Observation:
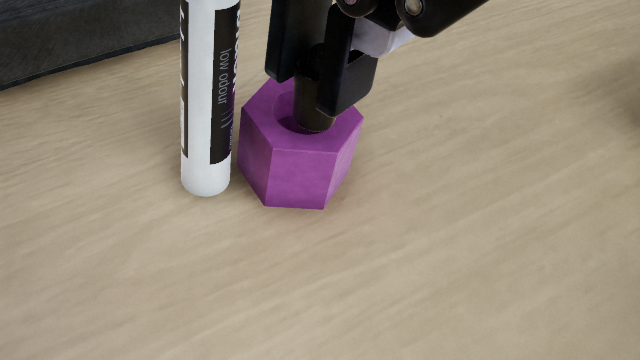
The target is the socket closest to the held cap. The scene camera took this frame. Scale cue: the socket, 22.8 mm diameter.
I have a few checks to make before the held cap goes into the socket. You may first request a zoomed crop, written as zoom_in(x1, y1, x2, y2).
zoom_in(230, 50, 380, 200)
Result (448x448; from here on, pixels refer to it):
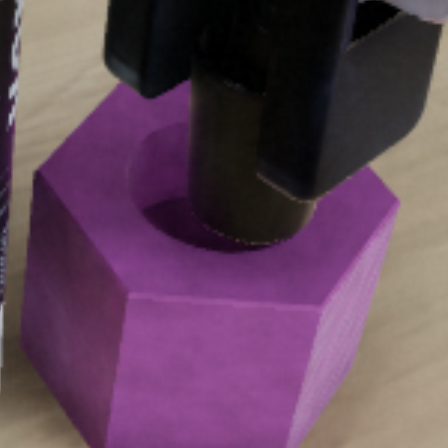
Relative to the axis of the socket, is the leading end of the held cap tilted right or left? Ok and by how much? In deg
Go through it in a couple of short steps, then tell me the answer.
Leading end at (249, 197)
10 mm back along its center line: (262, 133)
If it were straight, that would be at (263, 132)
The difference has a component of 0.8 px left
At about 9.0 px/mm, that's 0.8 / 9.0 = 0.1 mm
Its top leans asin(0.1 / 10) = 1° that way, so its leading end points right
Final answer: right, 1 degree
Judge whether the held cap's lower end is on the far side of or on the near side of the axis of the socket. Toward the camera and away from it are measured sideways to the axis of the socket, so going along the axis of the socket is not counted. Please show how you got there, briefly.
Leading end at (249, 197), socket at (220, 183)
Gap along the axis ≈ 5.2 mm
Pushed straight in, it lands at (243, 229)
Its miss has a component of 40.2 px to the near side
Scale that way ≈ 5.82 px/mm
Offset = 40.2 / 5.82 = 6.9 mm
Final answer: near side
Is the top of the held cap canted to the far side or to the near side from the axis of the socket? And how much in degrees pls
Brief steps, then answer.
Leading end at (249, 197)
10 mm back along its center line: (262, 133)
If it were straight, that would be at (263, 132)
The difference has a component of 0.5 px to the near side
At about 5.95 px/mm, that's 0.5 / 5.95 = 0.1 mm
Its top leans asin(0.1 / 10) = 1° that way, so its leading end points to the far side
Final answer: near side, 1 degree
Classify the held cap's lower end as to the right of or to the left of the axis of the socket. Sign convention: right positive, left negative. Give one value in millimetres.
3.7
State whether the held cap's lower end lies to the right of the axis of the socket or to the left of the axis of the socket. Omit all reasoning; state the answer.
right
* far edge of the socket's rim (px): (233, 121)
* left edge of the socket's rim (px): (126, 164)
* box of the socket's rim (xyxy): [124, 119, 314, 253]
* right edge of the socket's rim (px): (314, 203)
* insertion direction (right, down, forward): [-0.16, 0.64, 0.75]
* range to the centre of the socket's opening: 22.1 cm
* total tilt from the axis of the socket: 1 degree
